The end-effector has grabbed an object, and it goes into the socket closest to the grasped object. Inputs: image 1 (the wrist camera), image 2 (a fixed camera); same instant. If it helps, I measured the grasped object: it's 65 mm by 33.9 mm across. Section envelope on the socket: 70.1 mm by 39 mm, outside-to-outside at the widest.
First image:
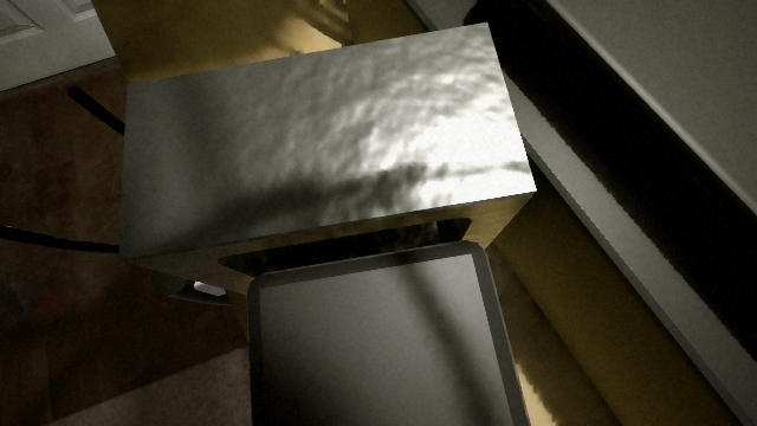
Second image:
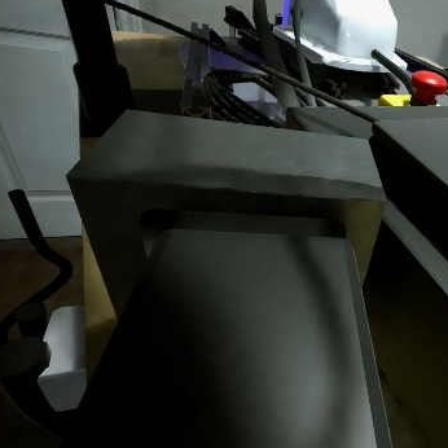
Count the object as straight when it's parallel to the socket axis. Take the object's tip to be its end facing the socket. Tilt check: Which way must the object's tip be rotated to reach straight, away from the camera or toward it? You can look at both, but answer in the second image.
The tip must be rotated 3° toward the camera.
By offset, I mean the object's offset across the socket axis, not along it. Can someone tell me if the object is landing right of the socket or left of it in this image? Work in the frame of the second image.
It's landing right of it.
